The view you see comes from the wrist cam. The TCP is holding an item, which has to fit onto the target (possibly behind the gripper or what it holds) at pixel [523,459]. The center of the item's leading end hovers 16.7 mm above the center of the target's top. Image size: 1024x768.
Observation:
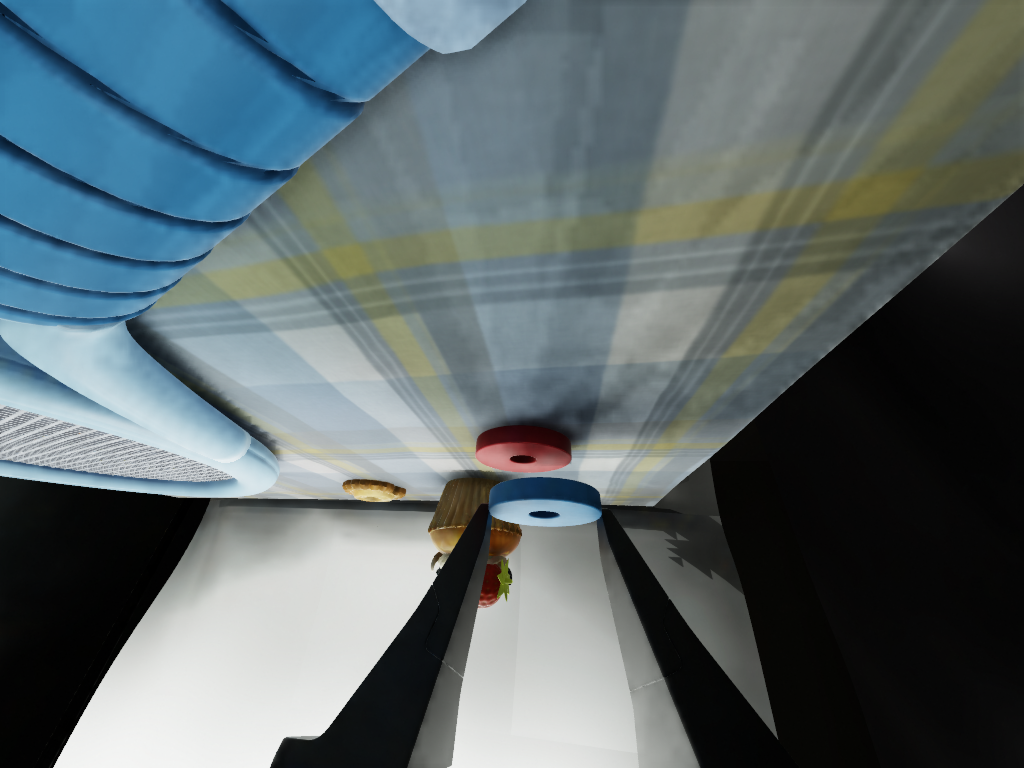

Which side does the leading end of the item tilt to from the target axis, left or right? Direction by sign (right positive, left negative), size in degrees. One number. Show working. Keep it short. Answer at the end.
Leading end at (544, 494)
10 mm back along its center line: (544, 520)
If it were straight, that would be at (544, 521)
The difference has a component of 0.1 px right
At about 2.59 px/mm, that's 0.1 / 2.59 = 0.0 mm
Its back end leans asin(0.0 / 10) = 0° that way
Answer: 0
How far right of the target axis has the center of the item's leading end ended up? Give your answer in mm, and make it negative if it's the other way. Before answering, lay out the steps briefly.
Leading end at (544, 494), target at (523, 459)
Gap along the axis ≈ 16.7 mm
Pushed straight on, it lands at (543, 454)
Its miss has a component of 20.8 px right
Scale that way ≈ 2.25 px/mm
Offset = 20.8 / 2.25 = 9.2 mm
Answer: +9.2
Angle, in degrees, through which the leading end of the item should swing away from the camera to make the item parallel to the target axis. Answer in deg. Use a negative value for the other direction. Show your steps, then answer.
If it were straight, the item would be seen about 78° from end-on
It's seen about 74° from end-on
Its back end leans 78 - 74 = 4° closer to the camera, so its leading end points farther from the camera
Answer: -4
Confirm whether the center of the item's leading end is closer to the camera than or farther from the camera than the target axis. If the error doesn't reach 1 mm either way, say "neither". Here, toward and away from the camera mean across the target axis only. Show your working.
Leading end at (544, 494), target at (523, 459)
Gap along the axis ≈ 16.7 mm
Pushed straight on, it lands at (543, 454)
Its miss has a component of 5.9 px closer to the camera
Scale that way ≈ 0.71 px/mm
Offset = 5.9 / 0.71 = 8.3 mm
Answer: closer
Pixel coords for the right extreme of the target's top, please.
(572, 461)
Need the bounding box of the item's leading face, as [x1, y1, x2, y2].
[490, 476, 599, 508]
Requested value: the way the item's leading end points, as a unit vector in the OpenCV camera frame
[0.05, -0.82, 0.57]
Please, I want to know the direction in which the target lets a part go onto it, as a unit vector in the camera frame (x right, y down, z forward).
[0.05, -0.86, 0.51]
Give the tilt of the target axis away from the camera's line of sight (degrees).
73
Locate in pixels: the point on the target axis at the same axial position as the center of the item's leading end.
(521, 497)
